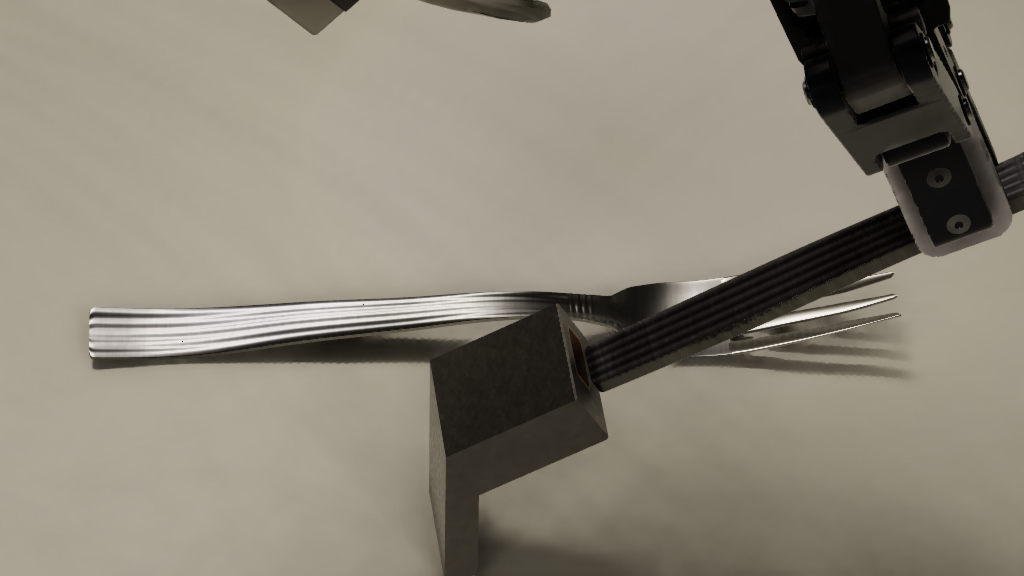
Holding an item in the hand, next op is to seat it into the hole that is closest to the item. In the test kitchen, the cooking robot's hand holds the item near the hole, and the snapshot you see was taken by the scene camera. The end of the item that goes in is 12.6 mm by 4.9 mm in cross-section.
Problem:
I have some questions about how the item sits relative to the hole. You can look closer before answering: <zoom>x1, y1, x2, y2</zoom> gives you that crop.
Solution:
<zoom>560, 280, 820, 540</zoom>
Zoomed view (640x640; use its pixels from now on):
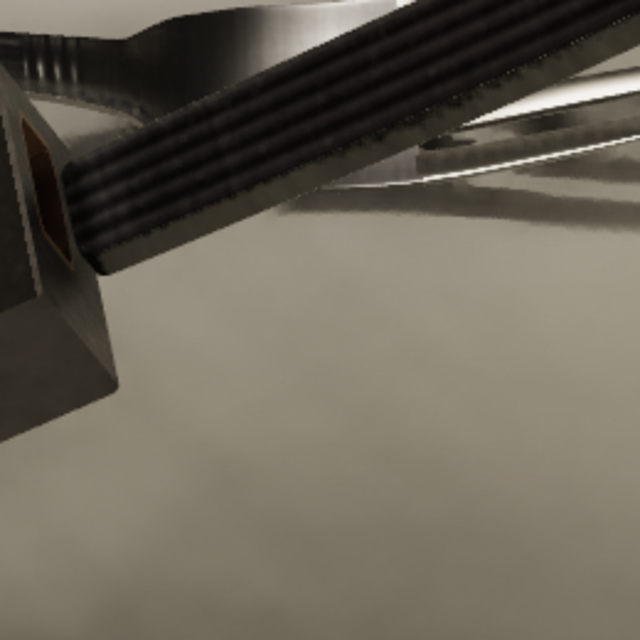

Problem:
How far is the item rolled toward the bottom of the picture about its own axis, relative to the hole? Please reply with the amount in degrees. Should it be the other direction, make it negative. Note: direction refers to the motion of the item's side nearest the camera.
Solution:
3

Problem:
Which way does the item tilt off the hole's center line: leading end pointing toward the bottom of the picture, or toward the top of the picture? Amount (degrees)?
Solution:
0 degrees

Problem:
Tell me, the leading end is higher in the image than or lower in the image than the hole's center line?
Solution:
lower
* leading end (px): [77, 223]
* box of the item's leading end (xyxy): [58, 168, 96, 278]
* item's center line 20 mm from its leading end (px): [270, 138]
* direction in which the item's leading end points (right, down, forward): [-0.88, 0.40, 0.26]
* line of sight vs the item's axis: 76 degrees
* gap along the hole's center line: 1.3 mm
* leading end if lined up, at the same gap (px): [59, 185]
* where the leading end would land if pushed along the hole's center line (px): [65, 229]
